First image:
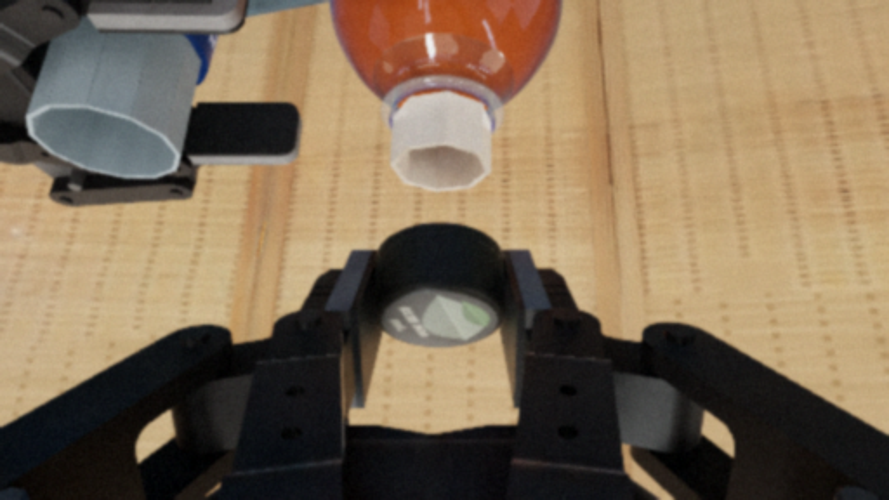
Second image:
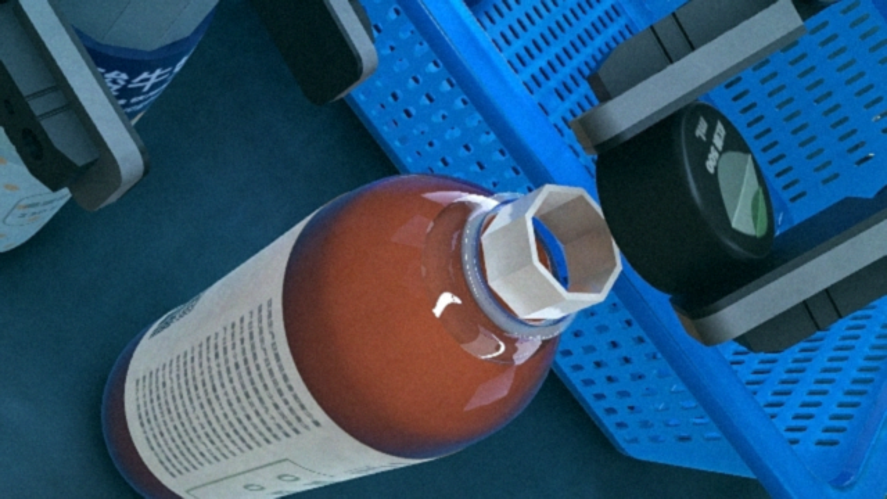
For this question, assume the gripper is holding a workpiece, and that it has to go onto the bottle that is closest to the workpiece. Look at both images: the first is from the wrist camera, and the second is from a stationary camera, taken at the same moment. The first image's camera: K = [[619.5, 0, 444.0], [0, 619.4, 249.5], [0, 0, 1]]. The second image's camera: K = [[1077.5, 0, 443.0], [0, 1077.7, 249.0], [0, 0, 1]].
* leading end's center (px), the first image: (439, 259)
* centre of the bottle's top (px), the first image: (441, 168)
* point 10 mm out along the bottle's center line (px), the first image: (440, 204)
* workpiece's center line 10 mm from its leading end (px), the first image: (439, 294)
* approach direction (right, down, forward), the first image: [0.03, -0.93, 0.37]
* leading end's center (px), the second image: (647, 214)
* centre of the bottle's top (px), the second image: (574, 243)
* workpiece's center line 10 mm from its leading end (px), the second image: (695, 193)
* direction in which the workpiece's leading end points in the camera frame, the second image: [-0.71, 0.35, 0.61]
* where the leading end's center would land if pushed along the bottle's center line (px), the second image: (563, 252)
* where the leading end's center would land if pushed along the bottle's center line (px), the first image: (442, 176)

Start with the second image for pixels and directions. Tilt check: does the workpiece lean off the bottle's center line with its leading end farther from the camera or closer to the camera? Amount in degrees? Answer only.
12° closer

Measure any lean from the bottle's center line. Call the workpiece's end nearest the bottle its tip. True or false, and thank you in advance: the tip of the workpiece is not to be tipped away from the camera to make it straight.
False

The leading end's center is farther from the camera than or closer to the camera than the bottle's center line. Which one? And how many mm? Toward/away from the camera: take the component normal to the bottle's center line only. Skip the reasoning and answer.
4.0 mm closer

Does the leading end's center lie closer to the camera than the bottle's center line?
yes
